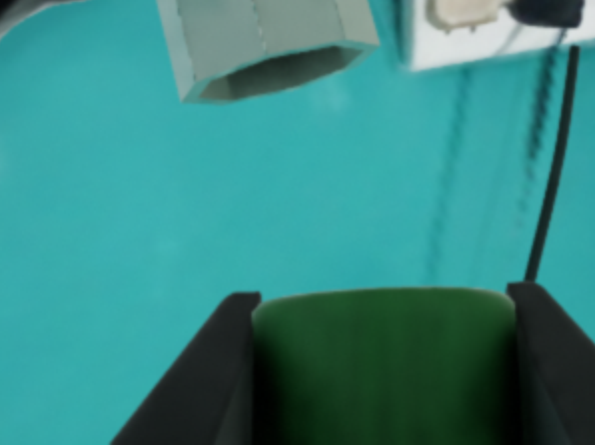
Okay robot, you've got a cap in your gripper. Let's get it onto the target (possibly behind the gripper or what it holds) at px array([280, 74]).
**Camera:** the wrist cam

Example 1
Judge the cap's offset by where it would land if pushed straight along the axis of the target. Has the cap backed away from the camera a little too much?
Yes

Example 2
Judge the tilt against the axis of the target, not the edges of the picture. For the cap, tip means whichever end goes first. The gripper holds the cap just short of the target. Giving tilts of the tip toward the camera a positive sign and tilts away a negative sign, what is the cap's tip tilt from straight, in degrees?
-4°

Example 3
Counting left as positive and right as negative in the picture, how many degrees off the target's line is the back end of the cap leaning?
14°

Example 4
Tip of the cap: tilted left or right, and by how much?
Right by 14°

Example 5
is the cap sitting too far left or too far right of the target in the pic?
too far right
